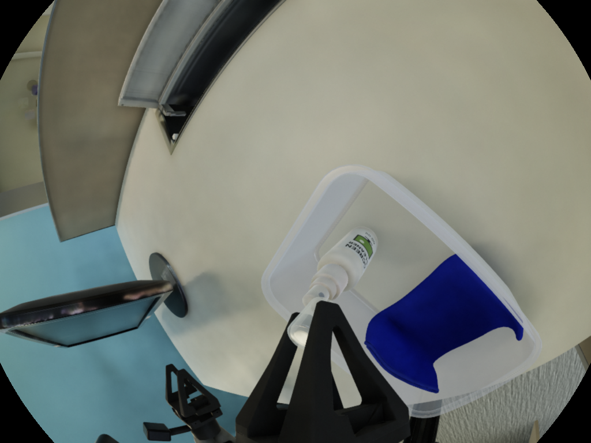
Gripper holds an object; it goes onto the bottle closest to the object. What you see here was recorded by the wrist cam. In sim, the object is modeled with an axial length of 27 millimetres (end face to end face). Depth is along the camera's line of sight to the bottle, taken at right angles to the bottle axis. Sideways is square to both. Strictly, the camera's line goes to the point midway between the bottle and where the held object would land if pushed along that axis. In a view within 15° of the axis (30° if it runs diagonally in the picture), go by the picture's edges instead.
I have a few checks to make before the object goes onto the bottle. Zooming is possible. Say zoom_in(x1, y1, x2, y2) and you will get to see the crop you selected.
zoom_in(280, 260, 380, 360)
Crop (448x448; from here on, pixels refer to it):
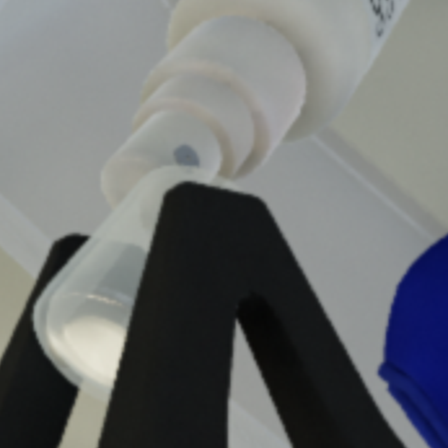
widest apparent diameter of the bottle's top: 93 px
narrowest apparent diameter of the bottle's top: 66 px
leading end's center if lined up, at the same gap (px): [131, 203]
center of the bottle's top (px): [139, 194]

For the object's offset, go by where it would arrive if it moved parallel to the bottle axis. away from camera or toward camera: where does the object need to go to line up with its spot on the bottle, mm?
away from camera, 5.2 mm
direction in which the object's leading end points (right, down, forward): [0.53, -0.30, 0.79]
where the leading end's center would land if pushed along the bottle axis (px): [210, 216]
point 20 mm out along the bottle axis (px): [67, 274]

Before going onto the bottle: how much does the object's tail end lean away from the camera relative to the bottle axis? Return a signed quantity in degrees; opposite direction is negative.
3.6

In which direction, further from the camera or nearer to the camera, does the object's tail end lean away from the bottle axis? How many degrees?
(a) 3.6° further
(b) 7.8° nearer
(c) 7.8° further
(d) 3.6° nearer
a
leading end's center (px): [202, 226]
